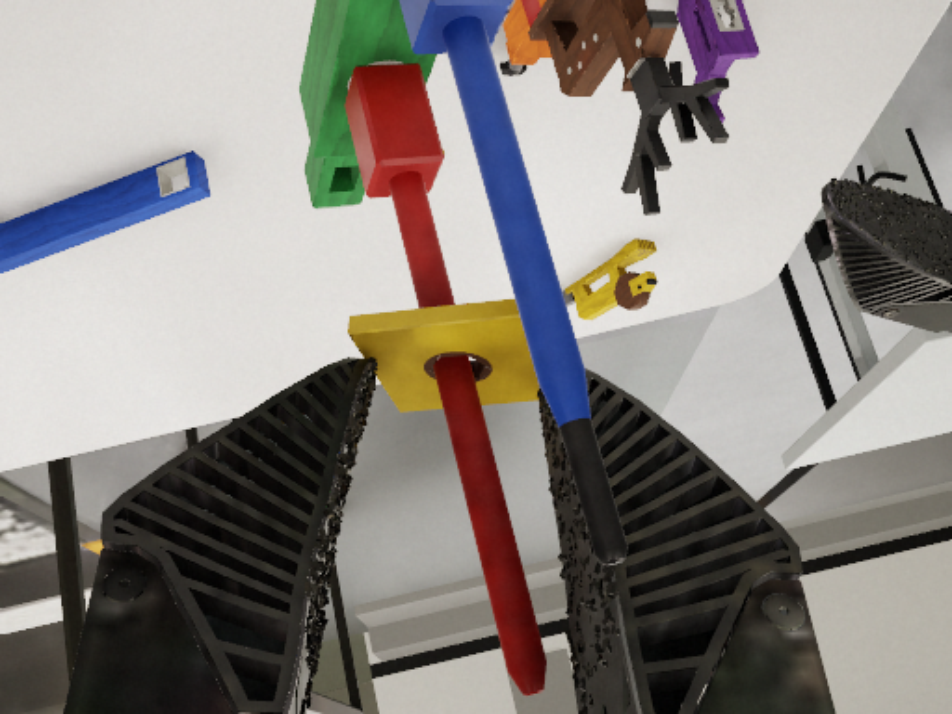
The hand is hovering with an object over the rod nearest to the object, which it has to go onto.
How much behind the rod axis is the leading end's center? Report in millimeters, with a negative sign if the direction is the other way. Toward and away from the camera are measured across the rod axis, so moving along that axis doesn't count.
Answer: 0.5
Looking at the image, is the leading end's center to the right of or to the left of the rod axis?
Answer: right
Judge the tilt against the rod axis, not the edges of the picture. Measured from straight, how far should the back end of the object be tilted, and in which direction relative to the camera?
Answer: 10.7°, away from the camera
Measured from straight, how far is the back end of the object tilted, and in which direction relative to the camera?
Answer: 10.7°, toward the camera
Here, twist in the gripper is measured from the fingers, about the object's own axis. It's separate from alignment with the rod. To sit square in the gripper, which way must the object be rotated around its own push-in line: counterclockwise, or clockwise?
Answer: It must be rotated clockwise, by 19.0 degrees.
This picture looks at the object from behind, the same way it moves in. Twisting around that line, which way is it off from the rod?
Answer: Counterclockwise.
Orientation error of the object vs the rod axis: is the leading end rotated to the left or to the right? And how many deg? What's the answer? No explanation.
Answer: 14.1° right
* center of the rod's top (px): (405, 180)
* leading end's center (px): (458, 349)
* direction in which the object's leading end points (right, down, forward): [0.02, -0.88, 0.48]
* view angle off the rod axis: 61.4°
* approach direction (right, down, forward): [-0.24, -0.92, 0.32]
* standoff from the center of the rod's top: 32.0 mm
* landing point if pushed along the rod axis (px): (415, 179)
